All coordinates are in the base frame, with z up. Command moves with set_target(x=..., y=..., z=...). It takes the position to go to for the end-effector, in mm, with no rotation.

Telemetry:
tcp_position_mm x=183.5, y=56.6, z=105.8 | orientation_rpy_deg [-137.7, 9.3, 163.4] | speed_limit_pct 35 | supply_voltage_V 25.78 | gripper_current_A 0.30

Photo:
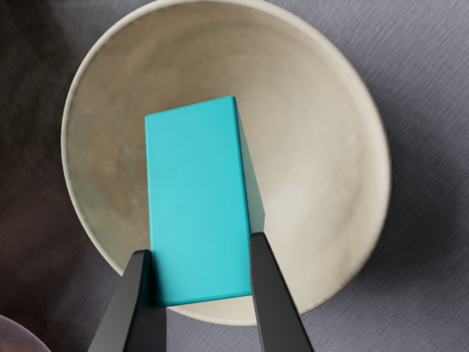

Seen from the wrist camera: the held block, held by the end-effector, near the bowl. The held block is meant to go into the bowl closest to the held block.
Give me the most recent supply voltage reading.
25.78 V
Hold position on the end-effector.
set_target(x=183.5, y=56.6, z=105.8)
